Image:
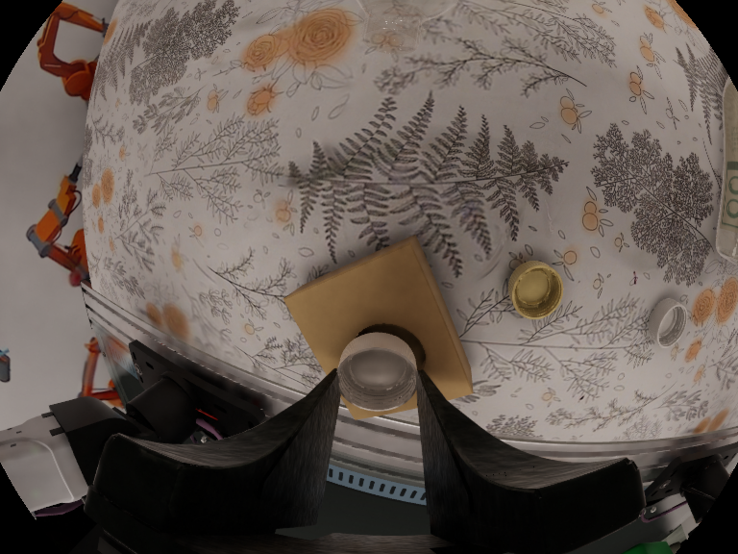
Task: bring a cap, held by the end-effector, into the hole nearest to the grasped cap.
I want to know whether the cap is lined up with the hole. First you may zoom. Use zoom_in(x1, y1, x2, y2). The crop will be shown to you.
zoom_in(310, 300, 450, 440)
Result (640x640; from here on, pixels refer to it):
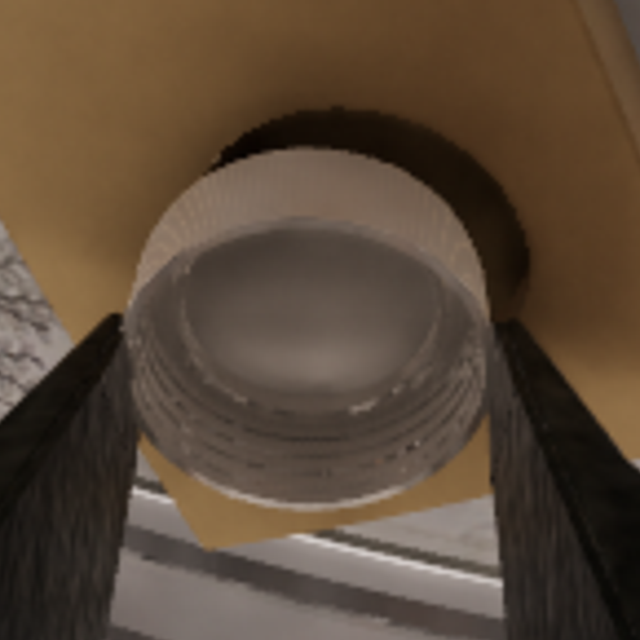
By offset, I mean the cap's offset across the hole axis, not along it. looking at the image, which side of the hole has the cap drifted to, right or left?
left
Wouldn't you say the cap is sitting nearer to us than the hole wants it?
No
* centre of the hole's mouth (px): x=354, y=263
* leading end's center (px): x=310, y=290
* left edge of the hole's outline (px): x=192, y=201
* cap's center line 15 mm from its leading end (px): x=306, y=368
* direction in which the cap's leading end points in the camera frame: [0.06, -0.30, 0.95]
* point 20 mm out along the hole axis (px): x=317, y=363
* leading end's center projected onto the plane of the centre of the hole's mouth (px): x=319, y=270
